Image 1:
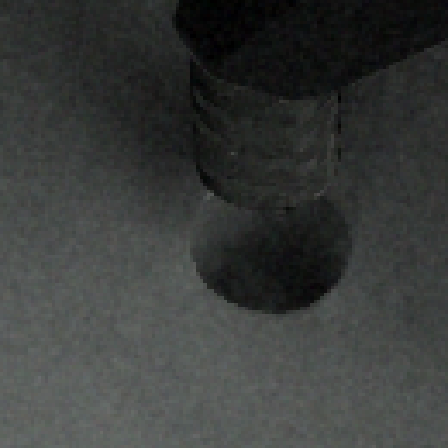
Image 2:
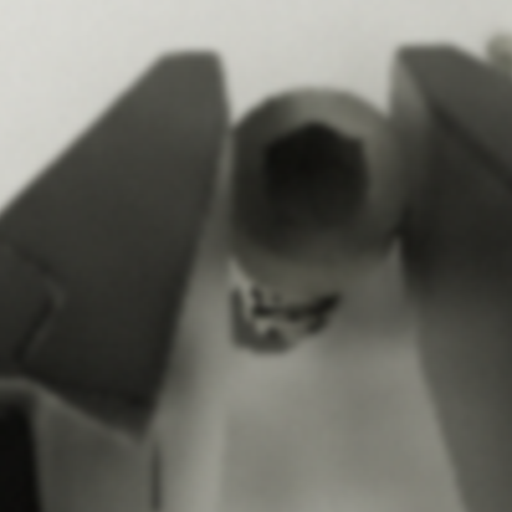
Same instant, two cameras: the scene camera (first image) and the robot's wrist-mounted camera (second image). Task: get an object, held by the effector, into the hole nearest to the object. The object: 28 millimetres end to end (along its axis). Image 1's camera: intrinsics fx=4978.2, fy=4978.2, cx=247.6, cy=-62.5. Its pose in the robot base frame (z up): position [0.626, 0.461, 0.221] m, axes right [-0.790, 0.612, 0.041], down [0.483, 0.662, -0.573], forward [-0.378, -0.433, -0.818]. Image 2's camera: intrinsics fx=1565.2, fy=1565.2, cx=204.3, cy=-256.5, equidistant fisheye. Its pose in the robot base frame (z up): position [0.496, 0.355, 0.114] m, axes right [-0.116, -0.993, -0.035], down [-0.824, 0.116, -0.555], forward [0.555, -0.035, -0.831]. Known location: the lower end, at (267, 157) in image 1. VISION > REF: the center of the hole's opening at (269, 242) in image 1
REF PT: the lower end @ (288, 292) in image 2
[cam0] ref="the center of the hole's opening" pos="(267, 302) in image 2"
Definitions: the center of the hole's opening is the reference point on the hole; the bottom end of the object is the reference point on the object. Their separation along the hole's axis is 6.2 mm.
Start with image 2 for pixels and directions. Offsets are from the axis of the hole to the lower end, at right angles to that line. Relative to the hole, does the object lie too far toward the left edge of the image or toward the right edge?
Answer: It lies too far toward the right edge.
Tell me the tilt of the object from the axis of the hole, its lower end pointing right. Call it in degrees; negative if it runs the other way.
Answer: -3.1
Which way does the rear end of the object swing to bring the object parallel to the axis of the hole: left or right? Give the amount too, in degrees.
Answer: 3.1 degrees left
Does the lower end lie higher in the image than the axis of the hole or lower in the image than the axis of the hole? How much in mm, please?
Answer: 0.6 mm lower
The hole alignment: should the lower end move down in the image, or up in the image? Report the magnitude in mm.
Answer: 0.6 mm up
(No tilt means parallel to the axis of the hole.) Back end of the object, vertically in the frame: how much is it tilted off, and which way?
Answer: 2.5°, up
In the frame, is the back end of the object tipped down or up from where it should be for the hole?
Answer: up
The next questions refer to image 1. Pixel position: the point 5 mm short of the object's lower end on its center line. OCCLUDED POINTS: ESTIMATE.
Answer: (266, 106)
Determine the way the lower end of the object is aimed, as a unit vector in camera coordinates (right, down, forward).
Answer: [0.02, 0.59, 0.81]
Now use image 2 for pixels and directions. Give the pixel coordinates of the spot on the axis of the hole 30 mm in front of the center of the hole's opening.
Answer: (268, 202)
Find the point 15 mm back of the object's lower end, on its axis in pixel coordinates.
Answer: (302, 235)
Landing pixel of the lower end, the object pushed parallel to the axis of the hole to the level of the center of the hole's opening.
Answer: (287, 309)
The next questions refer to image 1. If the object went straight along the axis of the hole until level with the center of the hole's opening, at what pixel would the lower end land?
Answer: (263, 216)
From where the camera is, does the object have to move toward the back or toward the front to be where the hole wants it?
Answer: front
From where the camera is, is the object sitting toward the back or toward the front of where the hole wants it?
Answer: back
